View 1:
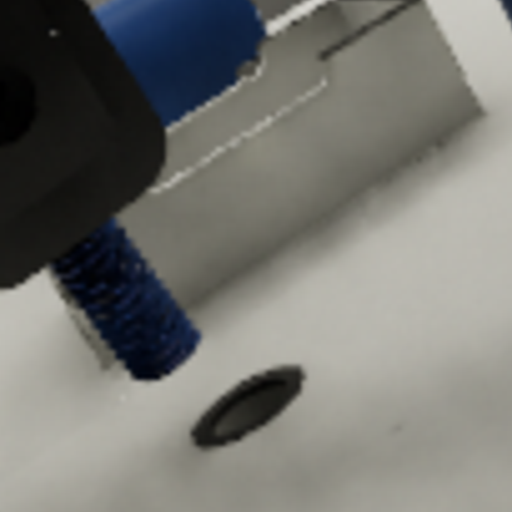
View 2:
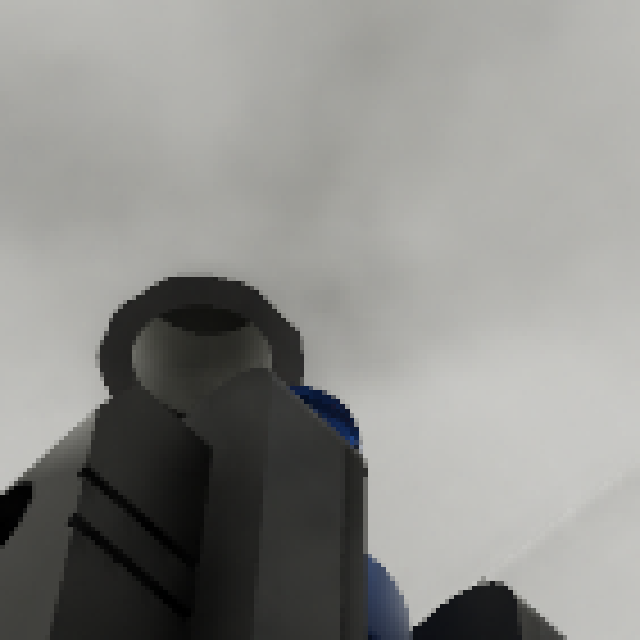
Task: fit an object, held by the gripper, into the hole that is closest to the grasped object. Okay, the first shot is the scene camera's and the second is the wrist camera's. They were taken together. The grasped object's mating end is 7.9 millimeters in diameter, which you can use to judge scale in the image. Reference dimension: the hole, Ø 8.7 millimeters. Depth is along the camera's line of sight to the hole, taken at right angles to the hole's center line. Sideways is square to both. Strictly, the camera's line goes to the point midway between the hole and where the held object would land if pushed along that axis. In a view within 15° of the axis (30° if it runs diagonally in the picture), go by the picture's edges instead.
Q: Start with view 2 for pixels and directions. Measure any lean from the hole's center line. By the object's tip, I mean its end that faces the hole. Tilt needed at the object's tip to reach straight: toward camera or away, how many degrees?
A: Toward, 7°
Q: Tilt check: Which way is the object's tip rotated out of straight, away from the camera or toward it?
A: The tip is rotated 7° away from the camera.
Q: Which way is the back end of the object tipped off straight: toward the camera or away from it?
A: The back end is tipped toward the camera.
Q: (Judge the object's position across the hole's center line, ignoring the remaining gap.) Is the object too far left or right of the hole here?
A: right
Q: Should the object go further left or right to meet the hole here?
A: left
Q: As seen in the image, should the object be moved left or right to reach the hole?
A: Left
